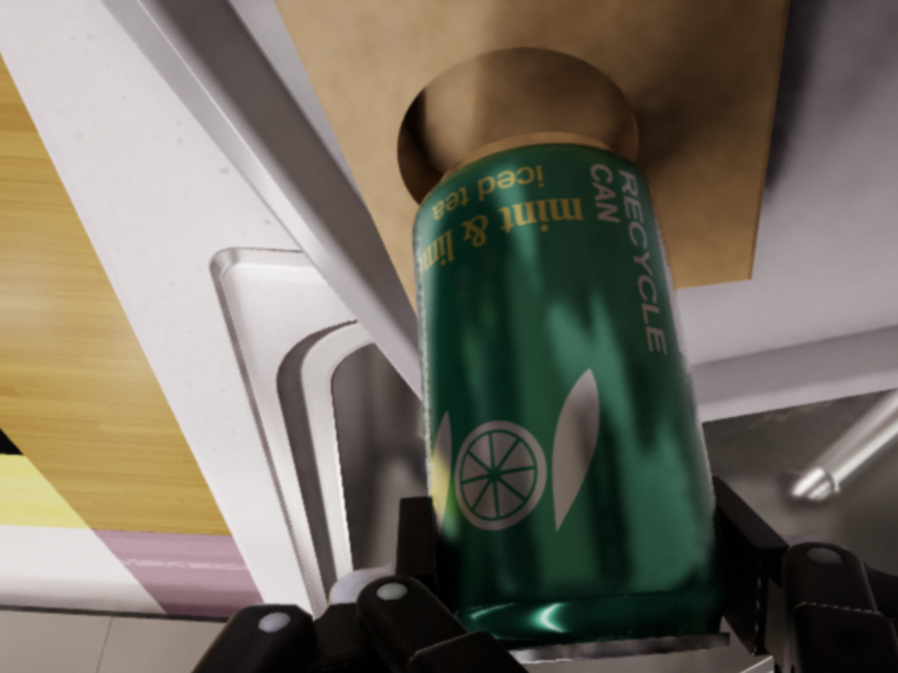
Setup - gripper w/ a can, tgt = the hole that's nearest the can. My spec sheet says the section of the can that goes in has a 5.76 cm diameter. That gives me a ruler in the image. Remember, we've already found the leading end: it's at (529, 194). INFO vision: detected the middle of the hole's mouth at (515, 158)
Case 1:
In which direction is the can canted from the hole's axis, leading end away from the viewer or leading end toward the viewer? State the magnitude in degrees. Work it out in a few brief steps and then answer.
Leading end at (529, 194)
50 mm back along its center line: (554, 390)
If it were straight, that would be at (534, 365)
The difference has a component of 32.0 px away from the viewer
At about 2.63 px/mm, that's 32.0 / 2.63 = 12.2 mm
Its back end leans asin(12.2 / 50) = 14° that way, so its leading end points toward the viewer
Answer: 14° toward
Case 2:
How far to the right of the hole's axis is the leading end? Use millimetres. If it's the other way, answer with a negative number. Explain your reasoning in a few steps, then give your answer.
Leading end at (529, 194), hole at (515, 158)
Gap along the axis ≈ 13.0 mm
Pushed straight in, it lands at (528, 157)
Its miss has a component of 12.3 px to the right
Scale that way ≈ 4.03 px/mm
Offset = 12.3 / 4.03 = 3.1 mm
Answer: 3.1
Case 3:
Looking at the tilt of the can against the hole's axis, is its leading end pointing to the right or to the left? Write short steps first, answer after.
Leading end at (529, 194)
50 mm back along its center line: (554, 390)
If it were straight, that would be at (534, 365)
The difference has a component of 19.9 px to the right
At about 4.77 px/mm, that's 19.9 / 4.77 = 4.2 mm
Its back end leans asin(4.2 / 50) = 5° that way, so its leading end points to the left
Answer: left
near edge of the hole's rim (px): (512, 47)
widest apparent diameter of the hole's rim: 242 px
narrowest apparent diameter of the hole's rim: 194 px
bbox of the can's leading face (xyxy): [431, 128, 628, 245]
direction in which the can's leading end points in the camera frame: [-0.07, -0.95, 0.32]
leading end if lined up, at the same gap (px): (516, 194)
